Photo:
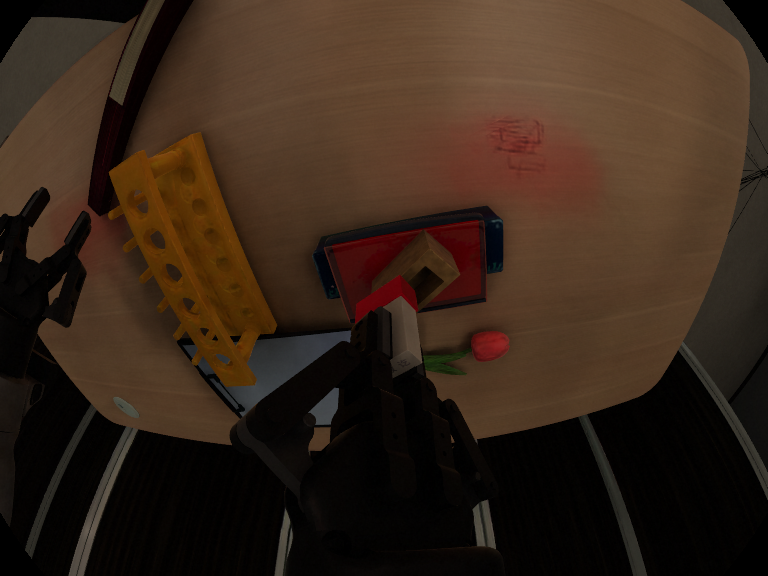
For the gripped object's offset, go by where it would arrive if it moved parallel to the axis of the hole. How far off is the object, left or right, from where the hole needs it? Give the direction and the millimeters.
21.0 mm left

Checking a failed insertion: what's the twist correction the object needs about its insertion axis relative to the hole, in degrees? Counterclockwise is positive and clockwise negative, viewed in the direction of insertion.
11°

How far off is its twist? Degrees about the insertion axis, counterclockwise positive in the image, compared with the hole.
-11

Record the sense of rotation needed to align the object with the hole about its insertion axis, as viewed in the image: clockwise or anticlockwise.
anticlockwise

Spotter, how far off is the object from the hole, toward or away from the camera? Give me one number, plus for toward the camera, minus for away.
+4.7 mm

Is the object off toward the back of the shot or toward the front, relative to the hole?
Toward the front

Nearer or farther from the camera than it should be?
nearer
